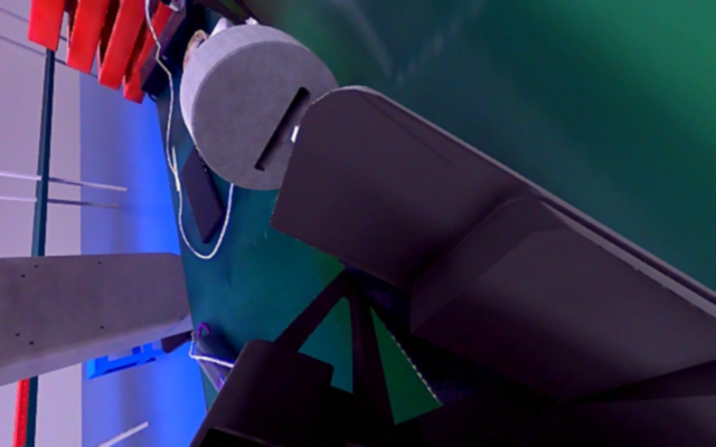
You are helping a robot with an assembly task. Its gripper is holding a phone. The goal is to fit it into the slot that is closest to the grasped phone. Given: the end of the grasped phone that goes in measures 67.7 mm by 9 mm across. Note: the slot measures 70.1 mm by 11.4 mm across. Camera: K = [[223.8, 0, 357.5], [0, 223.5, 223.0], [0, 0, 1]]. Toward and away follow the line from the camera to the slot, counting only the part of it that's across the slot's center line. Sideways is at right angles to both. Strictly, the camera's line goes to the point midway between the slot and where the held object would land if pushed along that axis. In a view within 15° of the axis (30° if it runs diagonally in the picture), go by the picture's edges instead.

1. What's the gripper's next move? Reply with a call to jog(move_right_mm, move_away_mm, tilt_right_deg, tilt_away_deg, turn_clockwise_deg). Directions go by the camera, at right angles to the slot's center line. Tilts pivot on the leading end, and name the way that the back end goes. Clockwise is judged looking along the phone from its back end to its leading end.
jog(-8.1, 0.3, 0, 1, 15)

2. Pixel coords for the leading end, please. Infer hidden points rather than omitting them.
(296, 133)

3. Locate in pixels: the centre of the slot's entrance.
(281, 132)

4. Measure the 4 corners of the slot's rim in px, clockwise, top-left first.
(301, 84), (313, 94), (266, 172), (253, 168)

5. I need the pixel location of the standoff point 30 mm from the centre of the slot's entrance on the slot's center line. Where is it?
(300, 156)

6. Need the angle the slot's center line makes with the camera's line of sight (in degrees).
37°

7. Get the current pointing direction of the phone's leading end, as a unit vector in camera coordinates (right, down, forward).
[-0.57, -0.70, 0.43]

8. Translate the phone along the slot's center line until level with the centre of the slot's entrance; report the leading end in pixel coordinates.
(290, 125)

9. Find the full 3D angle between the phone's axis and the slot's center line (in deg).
1°
